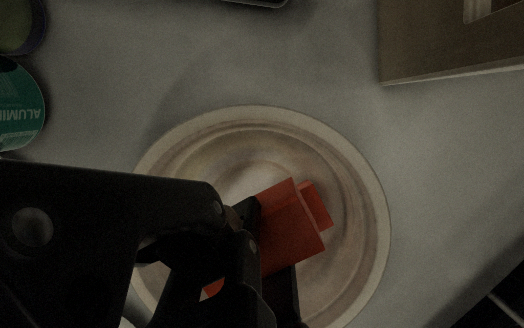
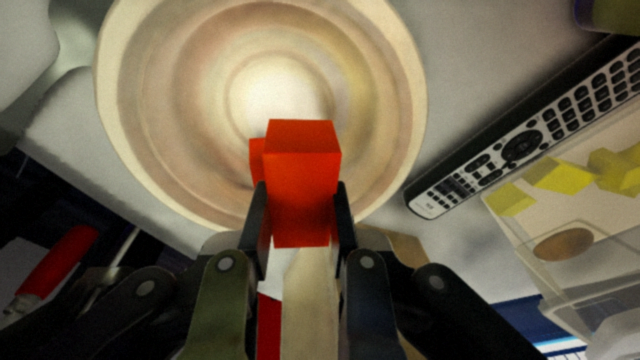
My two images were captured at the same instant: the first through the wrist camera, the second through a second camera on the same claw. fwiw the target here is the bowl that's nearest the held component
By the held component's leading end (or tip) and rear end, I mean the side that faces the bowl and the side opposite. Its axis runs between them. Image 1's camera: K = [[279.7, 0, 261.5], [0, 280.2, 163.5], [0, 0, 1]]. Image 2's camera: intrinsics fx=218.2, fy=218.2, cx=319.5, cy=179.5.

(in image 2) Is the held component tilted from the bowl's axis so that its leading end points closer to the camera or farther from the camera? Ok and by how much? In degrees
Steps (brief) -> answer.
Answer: If it were straight, the held component would be seen about 38° from end-on
It's seen about 37° from end-on
Its rear end leans 38 - 37 = 1° closer to the camera, so its leading end points farther from the camera
Final answer: 1° farther
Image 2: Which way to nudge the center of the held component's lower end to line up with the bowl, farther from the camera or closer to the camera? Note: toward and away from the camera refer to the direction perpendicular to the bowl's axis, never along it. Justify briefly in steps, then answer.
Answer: Image 2: leading end at (301, 170), bowl at (280, 155)
Image 1: leading end at (255, 223), bowl at (252, 243)
Let g be the gap along the axis, d the offset away from image 2's camera, and s the offset to the right in image 2
s ≈ 11.2 mm
In image 2 it looks 6.8 mm out along the axis: 0.56 g + 0.82 d - 0.07 s = 6.8
In image 1 it looks -11.0 mm out along the axis: 0.48 g - 0.48 d - 0.74 s = -11.0
Solving: g = 2.1 mm, d = 7.8 mm
Final answer: Closer
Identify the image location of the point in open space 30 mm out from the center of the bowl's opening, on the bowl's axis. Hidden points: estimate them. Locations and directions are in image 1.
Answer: (247, 275)
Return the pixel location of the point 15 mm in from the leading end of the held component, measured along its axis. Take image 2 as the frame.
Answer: (301, 188)
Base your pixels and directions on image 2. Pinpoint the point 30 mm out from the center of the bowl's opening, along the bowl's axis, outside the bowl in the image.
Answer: (277, 196)
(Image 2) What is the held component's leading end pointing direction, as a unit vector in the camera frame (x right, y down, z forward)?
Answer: [-0.09, -0.64, 0.77]
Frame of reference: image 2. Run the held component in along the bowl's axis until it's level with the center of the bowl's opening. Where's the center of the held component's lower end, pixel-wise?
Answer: (300, 168)
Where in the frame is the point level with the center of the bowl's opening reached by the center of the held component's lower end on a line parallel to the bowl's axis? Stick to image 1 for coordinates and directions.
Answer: (255, 221)
